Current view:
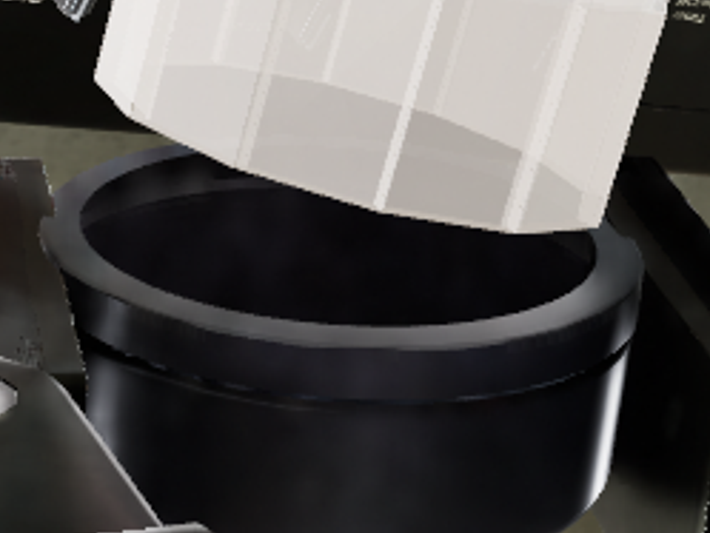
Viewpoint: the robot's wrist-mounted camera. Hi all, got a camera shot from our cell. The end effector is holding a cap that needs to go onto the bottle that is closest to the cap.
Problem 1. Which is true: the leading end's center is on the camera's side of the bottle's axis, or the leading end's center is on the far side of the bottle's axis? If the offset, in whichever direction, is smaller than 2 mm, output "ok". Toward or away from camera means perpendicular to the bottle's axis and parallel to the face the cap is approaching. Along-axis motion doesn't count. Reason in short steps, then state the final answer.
Leading end at (334,225), bottle at (348,137)
Gap along the axis ≈ 6.4 mm
Pushed straight on, it lands at (358,139)
Its miss has a component of 1.6 px away from the camera
Scale that way ≈ 3.16 px/mm
Offset = 1.6 / 3.16 = 0.5 mm
So: ok
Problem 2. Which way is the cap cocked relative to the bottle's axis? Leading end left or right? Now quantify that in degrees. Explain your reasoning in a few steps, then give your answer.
Leading end at (334,225)
10 mm back along its center line: (326,356)
If it were straight, that would be at (297,356)
The difference has a component of 28.3 px right
At about 14.37 px/mm, that's 28.3 / 14.37 = 2.0 mm
Its back end leans asin(2.0 / 10) = 12° that way, so its leading end points left
So: 12° left
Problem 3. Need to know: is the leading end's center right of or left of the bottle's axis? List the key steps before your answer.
Leading end at (334,225), bottle at (348,137)
Gap along the axis ≈ 6.4 mm
Pushed straight on, it lands at (358,139)
Its miss has a component of 10.5 px right
Scale that way ≈ 14.79 px/mm
Offset = 10.5 / 14.79 = 0.7 mm
So: right
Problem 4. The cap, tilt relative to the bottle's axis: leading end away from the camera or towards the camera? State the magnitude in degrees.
6° towards
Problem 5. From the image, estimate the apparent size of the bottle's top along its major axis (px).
524
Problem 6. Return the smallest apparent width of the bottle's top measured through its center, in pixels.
113
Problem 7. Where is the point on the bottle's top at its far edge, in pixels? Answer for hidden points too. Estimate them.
(362,89)
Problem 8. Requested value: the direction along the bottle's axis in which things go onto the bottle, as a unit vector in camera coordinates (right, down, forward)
[0.21, -0.94, -0.26]
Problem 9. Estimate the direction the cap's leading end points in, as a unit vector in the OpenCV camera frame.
[0.00, -0.95, -0.32]
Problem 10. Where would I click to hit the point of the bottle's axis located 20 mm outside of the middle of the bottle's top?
(273,402)
